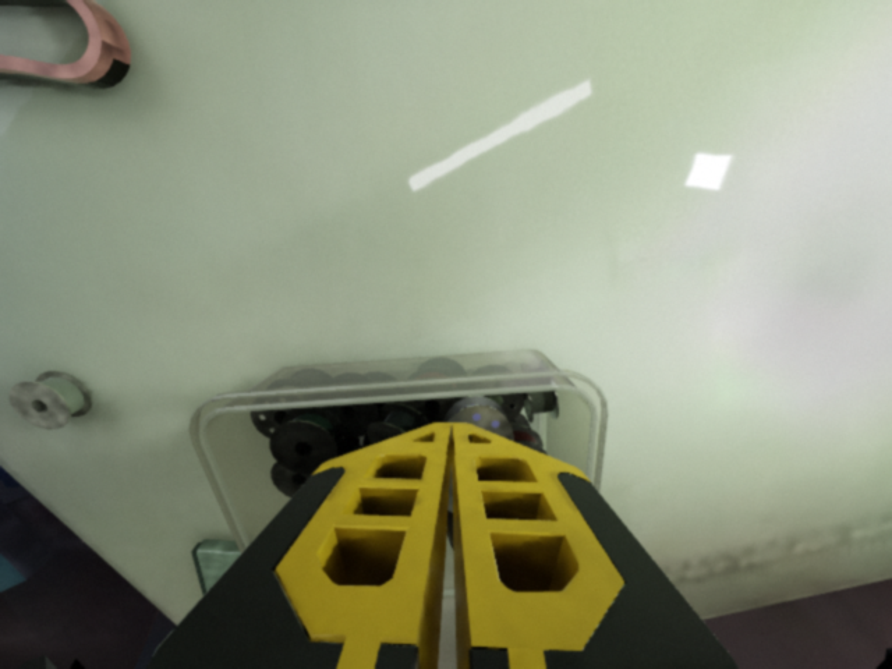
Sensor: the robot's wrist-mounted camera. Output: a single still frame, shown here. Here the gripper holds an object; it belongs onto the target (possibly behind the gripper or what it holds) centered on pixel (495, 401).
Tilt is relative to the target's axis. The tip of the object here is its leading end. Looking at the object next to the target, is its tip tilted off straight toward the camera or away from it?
Its tip is tilted off away from the camera.

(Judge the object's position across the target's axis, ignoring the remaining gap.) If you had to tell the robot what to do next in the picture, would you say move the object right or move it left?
I'd say move it right.

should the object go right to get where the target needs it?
yes
